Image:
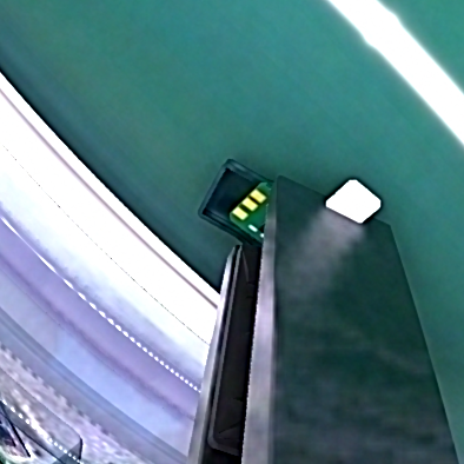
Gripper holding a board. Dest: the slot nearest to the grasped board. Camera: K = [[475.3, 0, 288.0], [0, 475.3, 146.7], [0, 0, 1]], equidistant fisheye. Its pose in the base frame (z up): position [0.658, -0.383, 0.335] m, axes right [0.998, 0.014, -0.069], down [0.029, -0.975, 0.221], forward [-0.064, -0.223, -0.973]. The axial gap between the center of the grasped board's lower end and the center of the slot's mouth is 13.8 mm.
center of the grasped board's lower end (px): [301, 239]
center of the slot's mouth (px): [272, 223]
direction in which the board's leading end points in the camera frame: [0.09, -0.45, 0.89]
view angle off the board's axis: 38 deg
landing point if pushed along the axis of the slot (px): [304, 215]
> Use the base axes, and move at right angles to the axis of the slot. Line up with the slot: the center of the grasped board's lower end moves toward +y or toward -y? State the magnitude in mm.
-y, 2.4 mm
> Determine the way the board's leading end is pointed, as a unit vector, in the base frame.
[0.02, 0.24, -0.97]
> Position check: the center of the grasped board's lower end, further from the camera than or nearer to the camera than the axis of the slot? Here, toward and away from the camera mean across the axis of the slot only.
nearer
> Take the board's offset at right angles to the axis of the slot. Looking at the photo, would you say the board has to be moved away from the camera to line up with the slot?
Yes
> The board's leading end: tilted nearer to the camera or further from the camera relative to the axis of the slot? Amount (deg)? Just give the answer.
nearer, 14 deg
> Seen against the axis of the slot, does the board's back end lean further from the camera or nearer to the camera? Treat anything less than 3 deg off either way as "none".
further
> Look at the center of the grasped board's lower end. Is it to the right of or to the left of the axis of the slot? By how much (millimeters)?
right, 6.6 mm
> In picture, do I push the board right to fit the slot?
No
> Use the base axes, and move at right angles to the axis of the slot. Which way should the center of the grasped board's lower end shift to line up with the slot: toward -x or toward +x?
-x
